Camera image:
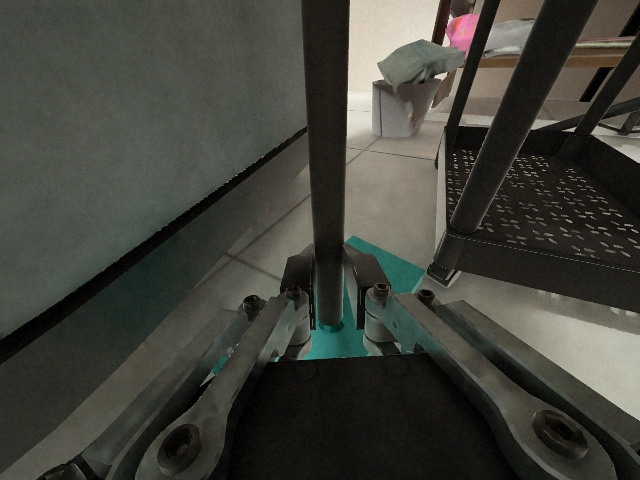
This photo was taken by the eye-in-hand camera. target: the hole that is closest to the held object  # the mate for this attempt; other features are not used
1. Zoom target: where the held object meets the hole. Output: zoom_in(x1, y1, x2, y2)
zoom_in(260, 260, 380, 380)
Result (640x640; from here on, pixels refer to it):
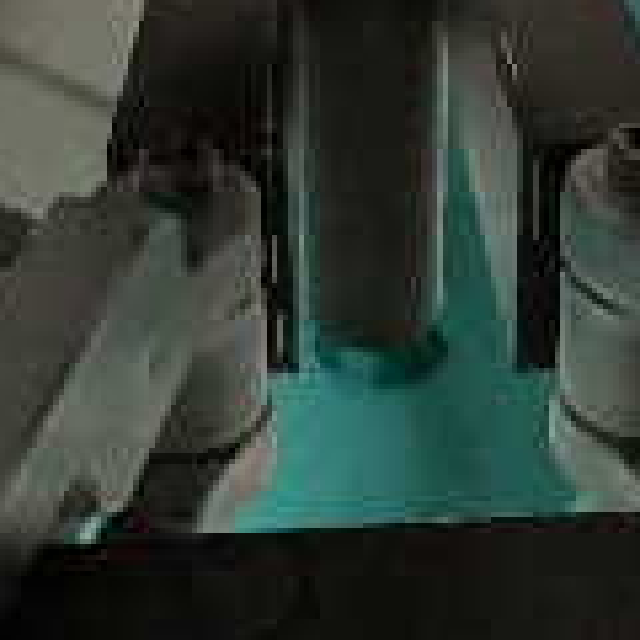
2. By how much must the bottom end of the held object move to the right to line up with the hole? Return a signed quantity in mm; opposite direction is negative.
1.0
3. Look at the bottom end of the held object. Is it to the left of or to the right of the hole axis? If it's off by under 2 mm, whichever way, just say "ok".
ok
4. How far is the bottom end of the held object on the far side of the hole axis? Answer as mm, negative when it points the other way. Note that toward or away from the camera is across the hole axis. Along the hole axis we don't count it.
-4.4
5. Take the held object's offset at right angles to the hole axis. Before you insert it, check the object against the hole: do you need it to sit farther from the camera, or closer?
Farther
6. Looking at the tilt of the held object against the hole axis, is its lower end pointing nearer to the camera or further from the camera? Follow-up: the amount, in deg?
13° nearer
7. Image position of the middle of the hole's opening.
[379, 316]
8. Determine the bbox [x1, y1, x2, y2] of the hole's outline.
[302, 248, 456, 390]
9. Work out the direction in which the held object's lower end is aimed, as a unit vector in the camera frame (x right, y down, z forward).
[0.03, 0.89, 0.46]
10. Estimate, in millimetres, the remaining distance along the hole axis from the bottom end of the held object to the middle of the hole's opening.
12.5 mm
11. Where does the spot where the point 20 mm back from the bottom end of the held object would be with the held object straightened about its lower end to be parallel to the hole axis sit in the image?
[369, 213]
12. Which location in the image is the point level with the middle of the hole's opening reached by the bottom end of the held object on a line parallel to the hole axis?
[373, 344]
